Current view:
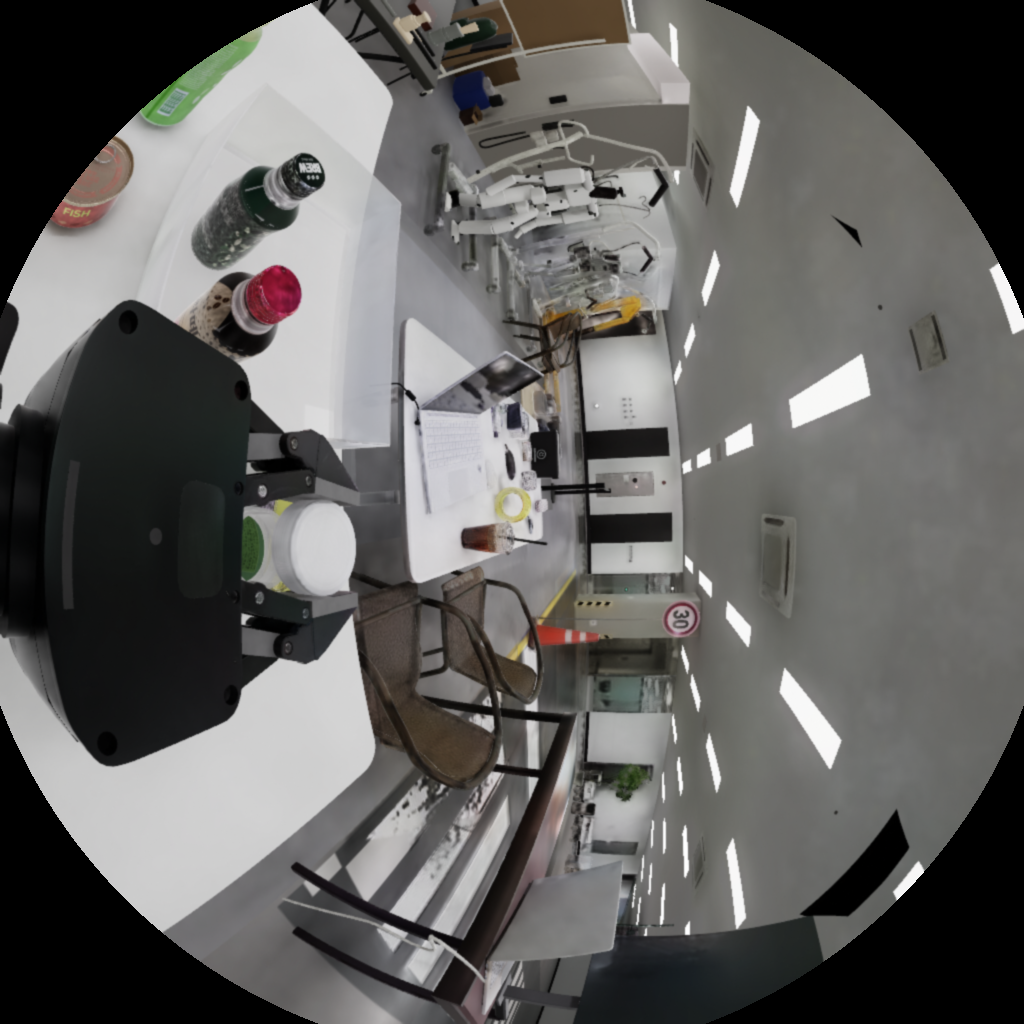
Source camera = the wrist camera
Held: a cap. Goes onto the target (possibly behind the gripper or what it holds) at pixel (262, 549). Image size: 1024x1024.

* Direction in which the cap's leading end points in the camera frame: [-0.96, 0.03, 0.28]

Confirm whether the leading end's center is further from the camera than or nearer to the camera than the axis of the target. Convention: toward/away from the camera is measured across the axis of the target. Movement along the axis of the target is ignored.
Further

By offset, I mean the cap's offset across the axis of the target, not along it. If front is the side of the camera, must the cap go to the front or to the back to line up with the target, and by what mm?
To the front, 10.8 mm.
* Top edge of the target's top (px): (264, 507)
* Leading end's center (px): (307, 547)
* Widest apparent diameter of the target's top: 83 px
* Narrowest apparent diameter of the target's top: 63 px
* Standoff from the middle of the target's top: 18.2 mm
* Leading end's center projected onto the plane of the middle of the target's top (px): (281, 546)
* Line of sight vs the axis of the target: 35°
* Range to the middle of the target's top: 17.1 cm
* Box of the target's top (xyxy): [228, 507, 292, 590]

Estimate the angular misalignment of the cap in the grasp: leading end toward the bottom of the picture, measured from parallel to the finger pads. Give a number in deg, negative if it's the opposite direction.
0

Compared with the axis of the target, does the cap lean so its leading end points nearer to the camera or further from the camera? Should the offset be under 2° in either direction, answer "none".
none
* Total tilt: 1°
